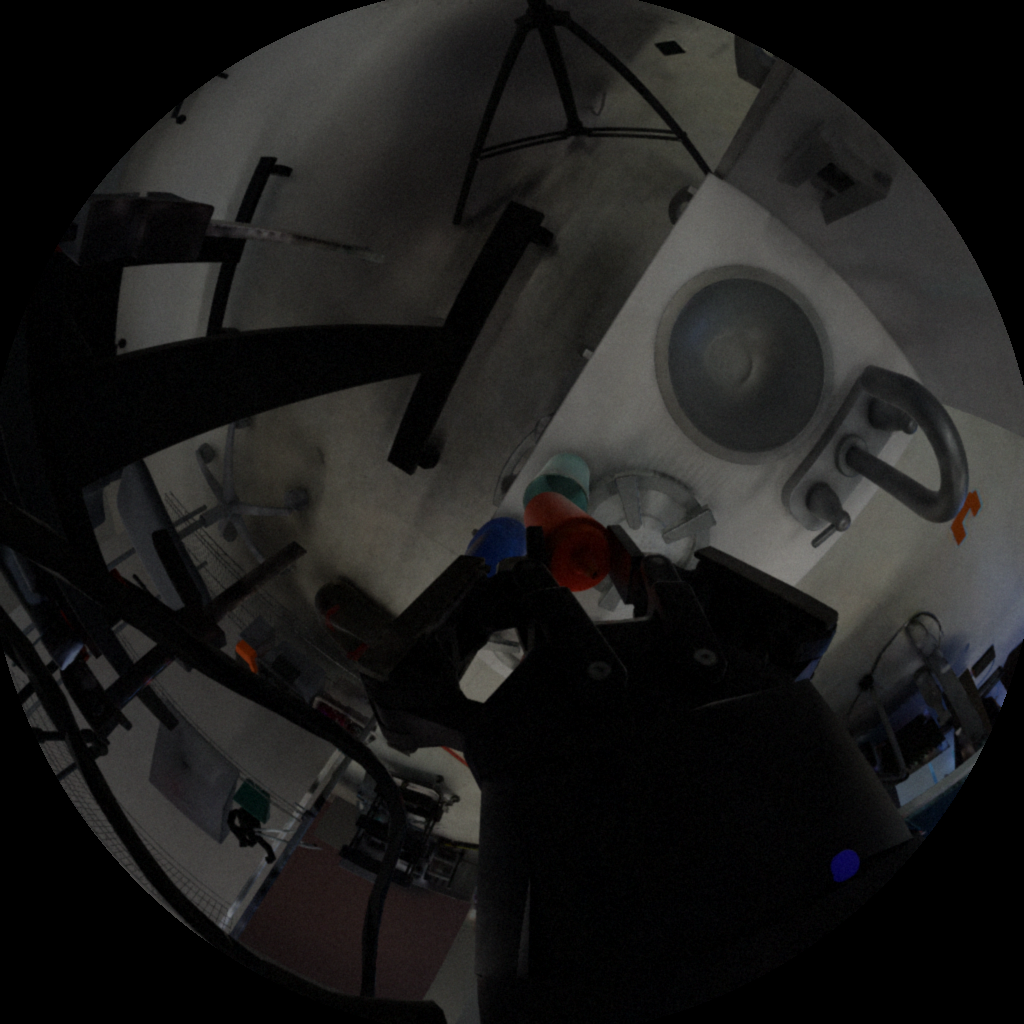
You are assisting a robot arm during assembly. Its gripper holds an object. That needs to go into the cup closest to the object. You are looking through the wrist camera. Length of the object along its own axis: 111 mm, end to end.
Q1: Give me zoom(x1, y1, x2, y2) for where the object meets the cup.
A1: zoom(410, 390, 680, 660)
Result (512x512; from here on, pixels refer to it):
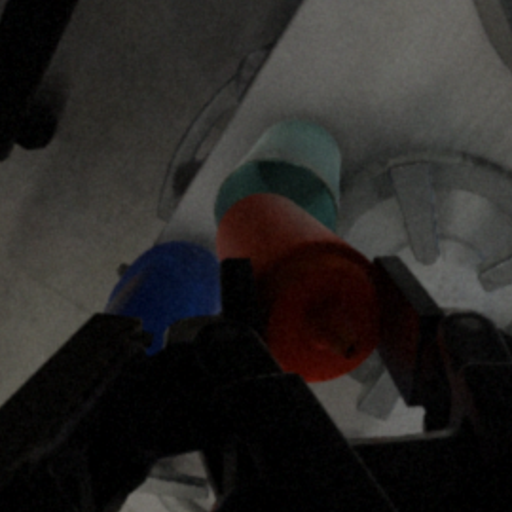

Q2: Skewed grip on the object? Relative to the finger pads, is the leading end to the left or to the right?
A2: left

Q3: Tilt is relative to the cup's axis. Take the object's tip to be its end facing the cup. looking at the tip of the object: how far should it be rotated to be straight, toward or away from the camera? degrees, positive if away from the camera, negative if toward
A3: -20°

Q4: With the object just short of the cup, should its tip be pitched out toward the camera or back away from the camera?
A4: Out toward the camera

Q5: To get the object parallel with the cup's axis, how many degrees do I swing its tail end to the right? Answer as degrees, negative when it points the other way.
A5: -13

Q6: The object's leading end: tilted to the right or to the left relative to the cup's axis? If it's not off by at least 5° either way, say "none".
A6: left

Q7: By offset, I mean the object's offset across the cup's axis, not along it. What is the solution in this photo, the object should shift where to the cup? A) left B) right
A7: B

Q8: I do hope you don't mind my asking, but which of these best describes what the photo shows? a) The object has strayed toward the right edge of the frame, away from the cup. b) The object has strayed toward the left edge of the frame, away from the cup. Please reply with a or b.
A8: b

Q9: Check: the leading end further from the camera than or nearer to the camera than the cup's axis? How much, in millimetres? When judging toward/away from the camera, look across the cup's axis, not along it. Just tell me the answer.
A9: 2.0 mm further

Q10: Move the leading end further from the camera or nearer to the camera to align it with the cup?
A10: nearer
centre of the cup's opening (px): (275, 217)
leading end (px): (263, 240)
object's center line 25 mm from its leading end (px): (275, 256)
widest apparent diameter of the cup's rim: 120 px
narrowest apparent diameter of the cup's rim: 108 px
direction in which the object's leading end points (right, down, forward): [-0.06, -0.19, 0.98]
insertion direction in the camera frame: [0.26, -0.42, 0.87]
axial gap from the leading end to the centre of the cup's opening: 16.3 mm
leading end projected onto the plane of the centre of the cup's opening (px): (271, 221)
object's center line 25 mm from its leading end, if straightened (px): (250, 274)
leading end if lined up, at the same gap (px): (268, 236)
